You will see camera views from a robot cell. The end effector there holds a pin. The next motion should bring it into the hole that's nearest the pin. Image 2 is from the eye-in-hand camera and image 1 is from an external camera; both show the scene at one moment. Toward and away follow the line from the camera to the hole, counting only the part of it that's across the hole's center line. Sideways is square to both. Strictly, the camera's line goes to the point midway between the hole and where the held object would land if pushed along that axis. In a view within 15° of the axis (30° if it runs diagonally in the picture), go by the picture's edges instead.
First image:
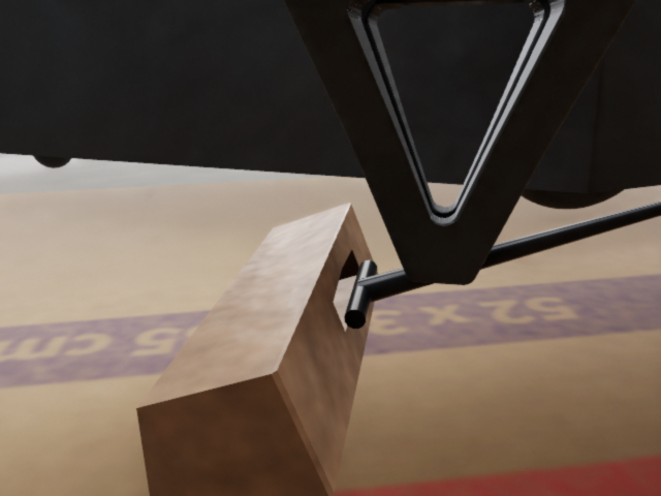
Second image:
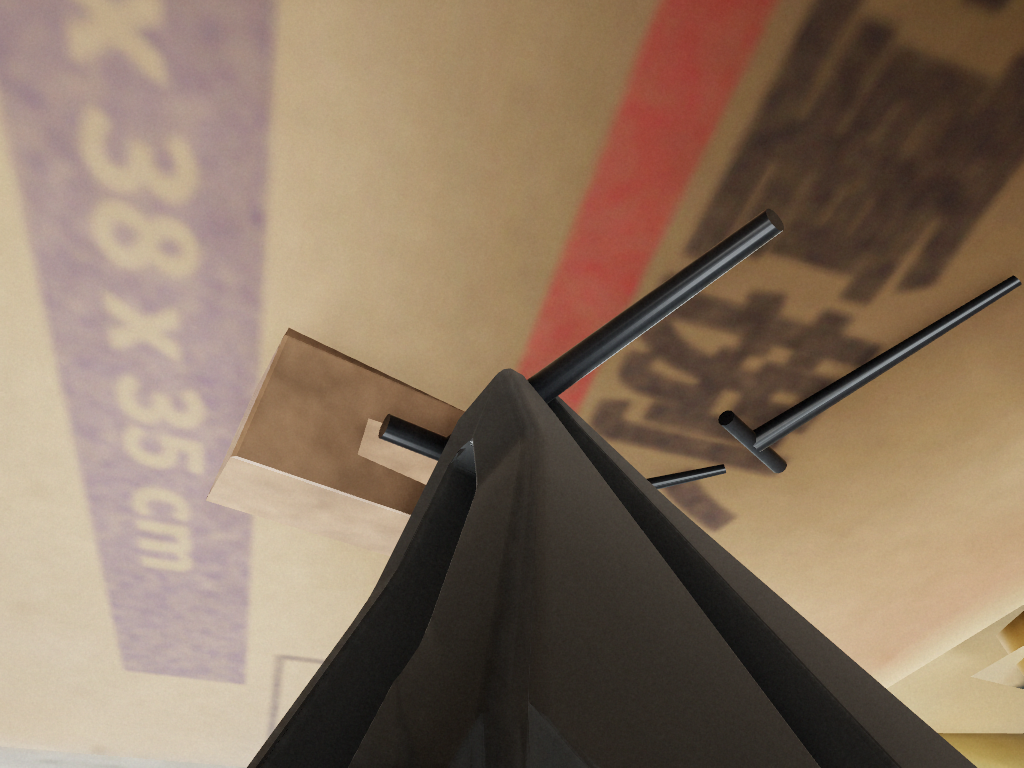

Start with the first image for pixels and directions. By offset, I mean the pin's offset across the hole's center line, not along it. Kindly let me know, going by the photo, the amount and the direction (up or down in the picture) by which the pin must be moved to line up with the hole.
Up, 2.0 mm

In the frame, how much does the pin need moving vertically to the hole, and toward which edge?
2.0 mm, toward the top edge

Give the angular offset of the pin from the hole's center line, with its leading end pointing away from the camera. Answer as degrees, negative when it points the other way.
0.0

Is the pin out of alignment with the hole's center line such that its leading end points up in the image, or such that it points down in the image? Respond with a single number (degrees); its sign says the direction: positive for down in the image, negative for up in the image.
-0.3

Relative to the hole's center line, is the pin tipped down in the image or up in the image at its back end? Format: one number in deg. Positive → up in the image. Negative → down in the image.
-0.3
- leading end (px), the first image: (353, 294)
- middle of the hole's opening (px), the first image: (348, 286)
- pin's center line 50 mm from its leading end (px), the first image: (567, 234)
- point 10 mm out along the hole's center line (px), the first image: (388, 275)
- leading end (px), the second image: (446, 457)
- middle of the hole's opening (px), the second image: (440, 465)
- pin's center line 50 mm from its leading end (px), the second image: (624, 328)
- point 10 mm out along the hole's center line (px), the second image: (465, 447)
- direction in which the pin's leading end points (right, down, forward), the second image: [-0.54, 0.42, 0.73]
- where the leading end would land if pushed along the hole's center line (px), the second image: (445, 458)
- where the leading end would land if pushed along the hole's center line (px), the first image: (351, 294)

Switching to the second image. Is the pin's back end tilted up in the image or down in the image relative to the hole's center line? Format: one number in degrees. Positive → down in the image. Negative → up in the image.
-0.1

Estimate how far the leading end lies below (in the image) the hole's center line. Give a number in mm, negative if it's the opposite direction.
-0.6
